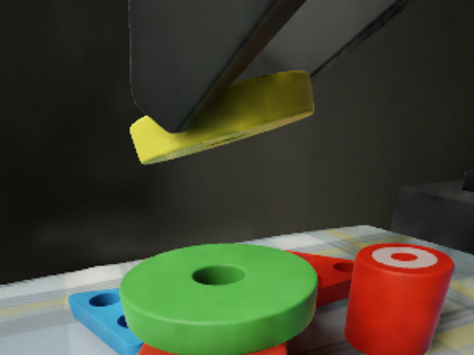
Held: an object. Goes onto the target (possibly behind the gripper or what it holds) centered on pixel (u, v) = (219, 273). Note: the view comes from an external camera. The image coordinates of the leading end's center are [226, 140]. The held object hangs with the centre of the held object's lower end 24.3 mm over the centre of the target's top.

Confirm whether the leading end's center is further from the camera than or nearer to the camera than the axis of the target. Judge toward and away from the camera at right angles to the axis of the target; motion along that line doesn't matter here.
further
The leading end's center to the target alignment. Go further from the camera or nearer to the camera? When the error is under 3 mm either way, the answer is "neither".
nearer
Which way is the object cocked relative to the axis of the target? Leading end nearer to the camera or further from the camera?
nearer
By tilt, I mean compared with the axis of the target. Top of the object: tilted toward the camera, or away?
Away
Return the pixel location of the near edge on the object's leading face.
[225, 135]
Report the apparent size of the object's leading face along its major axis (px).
180 px
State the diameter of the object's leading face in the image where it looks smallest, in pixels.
8 px
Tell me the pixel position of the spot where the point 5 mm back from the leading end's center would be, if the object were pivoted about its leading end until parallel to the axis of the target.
[225, 116]
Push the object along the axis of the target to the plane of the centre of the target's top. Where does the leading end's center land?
[231, 237]
